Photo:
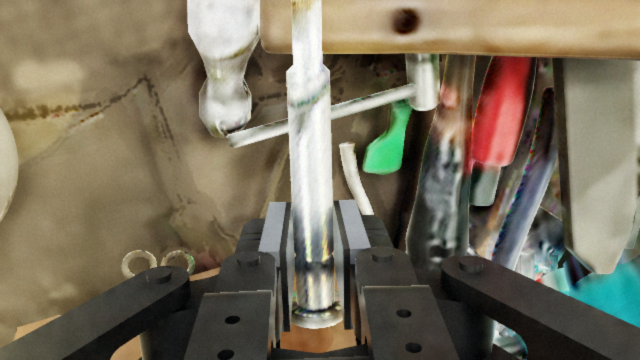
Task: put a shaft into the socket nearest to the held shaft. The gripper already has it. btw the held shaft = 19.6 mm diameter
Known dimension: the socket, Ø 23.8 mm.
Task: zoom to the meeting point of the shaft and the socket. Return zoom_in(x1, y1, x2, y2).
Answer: zoom_in(180, 10, 530, 360)
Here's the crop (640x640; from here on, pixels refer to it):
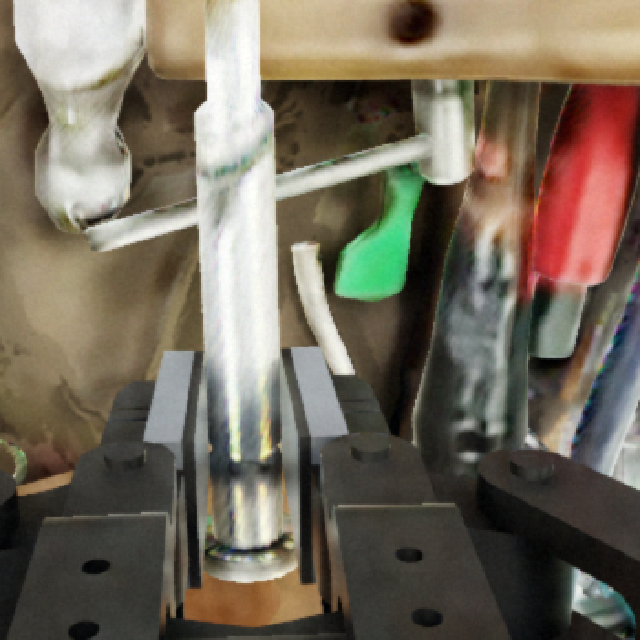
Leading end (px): (248, 555)
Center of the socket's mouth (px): (211, 602)
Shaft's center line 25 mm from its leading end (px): (244, 421)
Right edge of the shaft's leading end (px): (305, 550)
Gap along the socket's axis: 4.0 mm
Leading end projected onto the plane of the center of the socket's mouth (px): (251, 575)

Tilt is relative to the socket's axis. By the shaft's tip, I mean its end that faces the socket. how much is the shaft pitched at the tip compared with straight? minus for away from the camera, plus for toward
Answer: +2°

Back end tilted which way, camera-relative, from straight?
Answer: Away from the camera.

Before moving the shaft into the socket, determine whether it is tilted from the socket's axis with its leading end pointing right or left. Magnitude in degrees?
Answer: 6° left

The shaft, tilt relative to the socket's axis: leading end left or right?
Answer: Left

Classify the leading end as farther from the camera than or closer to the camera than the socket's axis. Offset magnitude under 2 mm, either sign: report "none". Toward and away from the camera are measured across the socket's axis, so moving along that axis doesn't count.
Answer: Farther
